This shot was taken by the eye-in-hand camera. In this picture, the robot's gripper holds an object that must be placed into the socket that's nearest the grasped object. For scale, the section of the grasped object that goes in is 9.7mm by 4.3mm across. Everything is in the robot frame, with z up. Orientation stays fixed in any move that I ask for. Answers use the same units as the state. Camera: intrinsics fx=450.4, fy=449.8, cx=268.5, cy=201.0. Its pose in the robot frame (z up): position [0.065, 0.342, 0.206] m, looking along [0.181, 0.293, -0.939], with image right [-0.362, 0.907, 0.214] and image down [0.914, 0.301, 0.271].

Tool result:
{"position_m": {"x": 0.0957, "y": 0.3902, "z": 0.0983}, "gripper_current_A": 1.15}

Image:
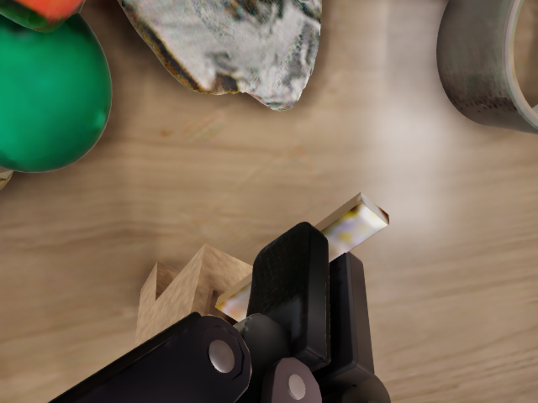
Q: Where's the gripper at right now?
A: {"x": 0.0957, "y": 0.3902, "z": 0.0983}

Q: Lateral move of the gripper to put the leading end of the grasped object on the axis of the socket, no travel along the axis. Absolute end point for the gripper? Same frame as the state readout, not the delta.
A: {"x": 0.0946, "y": 0.3935, "z": 0.0953}
